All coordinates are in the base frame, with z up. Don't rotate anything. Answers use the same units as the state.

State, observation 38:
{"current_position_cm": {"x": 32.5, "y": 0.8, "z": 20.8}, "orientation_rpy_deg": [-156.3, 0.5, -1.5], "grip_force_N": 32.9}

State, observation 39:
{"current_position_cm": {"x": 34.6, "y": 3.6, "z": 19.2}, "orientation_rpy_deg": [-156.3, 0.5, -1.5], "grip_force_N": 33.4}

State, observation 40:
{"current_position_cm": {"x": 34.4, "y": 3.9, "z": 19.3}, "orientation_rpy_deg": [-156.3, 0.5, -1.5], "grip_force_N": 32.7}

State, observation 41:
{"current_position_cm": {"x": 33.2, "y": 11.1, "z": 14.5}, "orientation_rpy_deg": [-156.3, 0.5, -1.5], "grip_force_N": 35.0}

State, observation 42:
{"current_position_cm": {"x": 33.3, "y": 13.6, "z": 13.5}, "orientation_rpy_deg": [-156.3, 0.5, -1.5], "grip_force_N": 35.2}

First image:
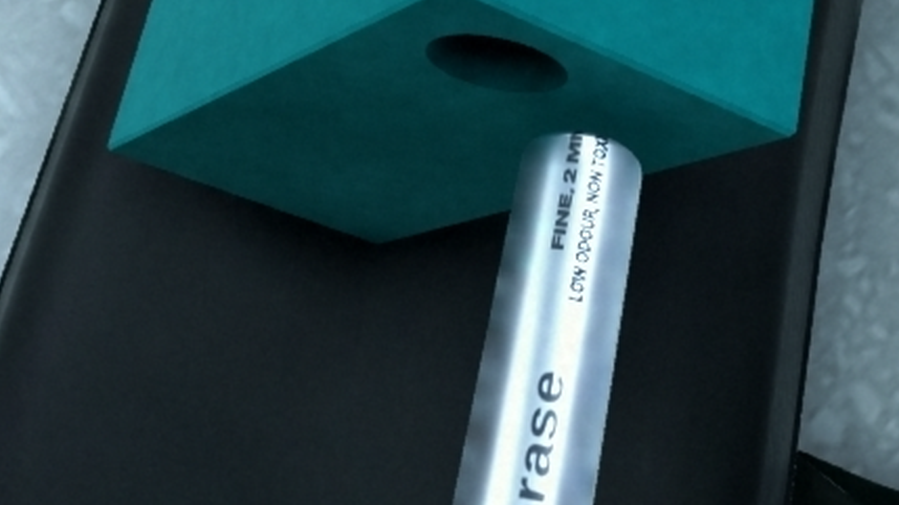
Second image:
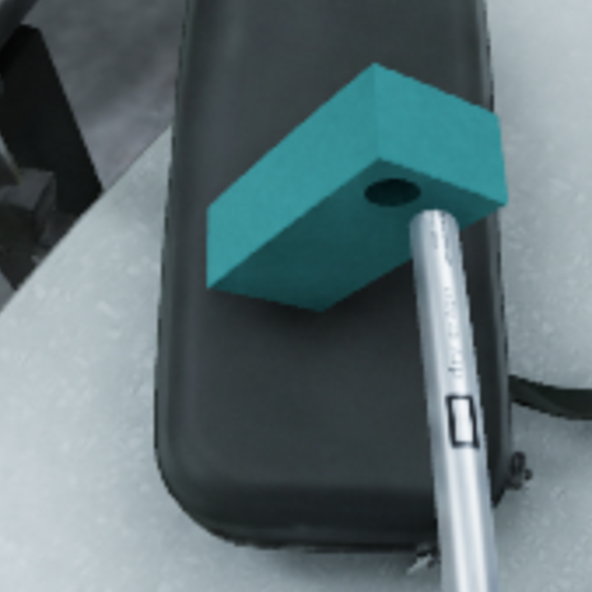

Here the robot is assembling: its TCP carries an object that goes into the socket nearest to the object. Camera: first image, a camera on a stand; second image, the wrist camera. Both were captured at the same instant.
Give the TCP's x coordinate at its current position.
33.3 cm
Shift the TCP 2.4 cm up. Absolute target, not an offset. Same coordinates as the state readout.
{"x": 33.3, "y": 13.6, "z": 15.9}
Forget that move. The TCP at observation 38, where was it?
{"x": 32.5, "y": 0.8, "z": 20.8}
